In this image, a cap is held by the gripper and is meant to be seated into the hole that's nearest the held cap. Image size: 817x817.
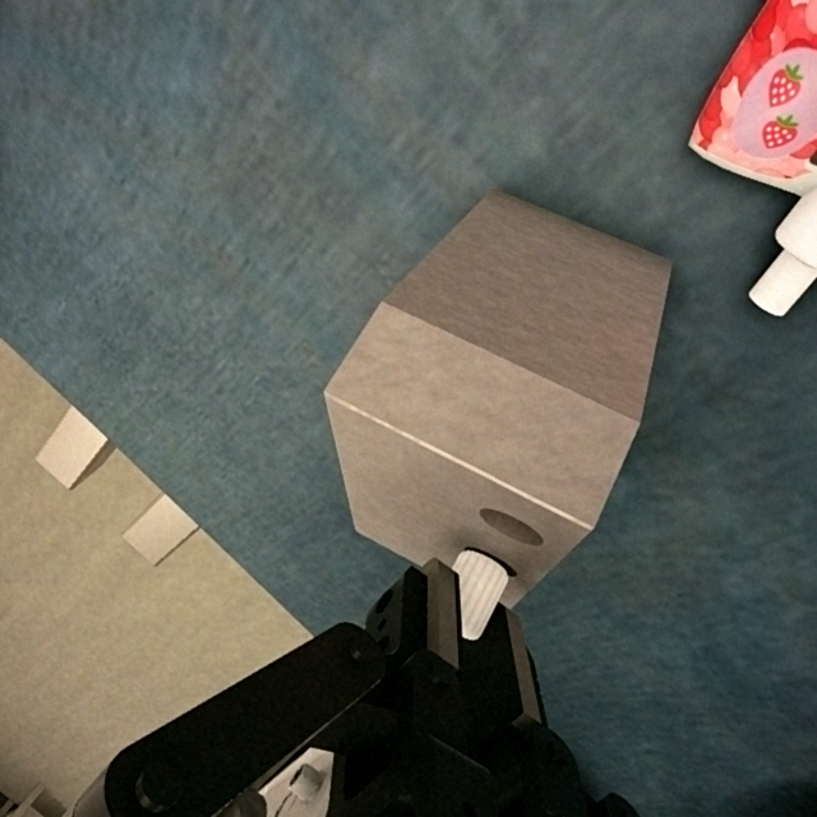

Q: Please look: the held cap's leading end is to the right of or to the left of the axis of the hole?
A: Left
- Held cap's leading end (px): (485, 562)
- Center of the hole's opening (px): (490, 561)
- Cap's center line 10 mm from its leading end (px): (468, 597)
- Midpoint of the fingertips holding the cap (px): (451, 626)
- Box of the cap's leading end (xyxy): [462, 548, 509, 577]
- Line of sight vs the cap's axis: 75 deg
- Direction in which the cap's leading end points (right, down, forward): [0.49, -0.78, 0.39]
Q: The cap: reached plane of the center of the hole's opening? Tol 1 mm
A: Yes
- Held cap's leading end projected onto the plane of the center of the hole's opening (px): (486, 561)
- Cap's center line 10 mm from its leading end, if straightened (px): (468, 598)
